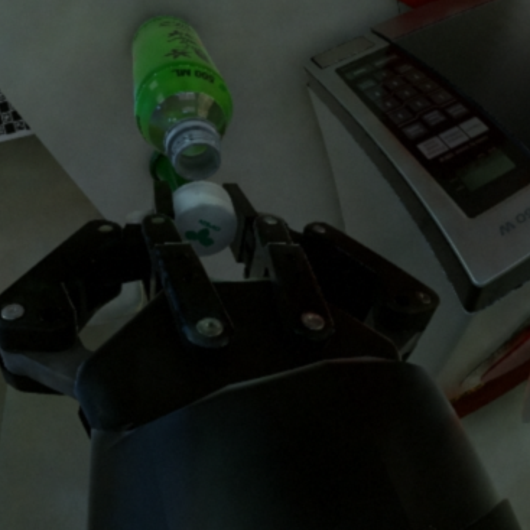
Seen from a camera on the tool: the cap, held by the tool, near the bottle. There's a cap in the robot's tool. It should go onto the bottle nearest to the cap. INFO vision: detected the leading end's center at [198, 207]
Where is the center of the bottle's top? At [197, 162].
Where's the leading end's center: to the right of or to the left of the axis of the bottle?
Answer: left

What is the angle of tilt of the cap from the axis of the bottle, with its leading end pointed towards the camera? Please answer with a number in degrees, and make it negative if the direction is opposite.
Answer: -6

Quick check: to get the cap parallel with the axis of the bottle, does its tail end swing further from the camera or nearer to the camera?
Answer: further

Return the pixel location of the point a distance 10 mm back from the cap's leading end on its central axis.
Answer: [201, 221]

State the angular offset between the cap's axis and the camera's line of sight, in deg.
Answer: 37

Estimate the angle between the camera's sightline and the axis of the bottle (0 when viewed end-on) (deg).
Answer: 37

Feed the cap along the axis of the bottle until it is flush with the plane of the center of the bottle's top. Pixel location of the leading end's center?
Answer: [188, 161]

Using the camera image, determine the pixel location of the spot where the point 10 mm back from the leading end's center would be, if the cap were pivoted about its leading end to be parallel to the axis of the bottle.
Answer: [201, 223]
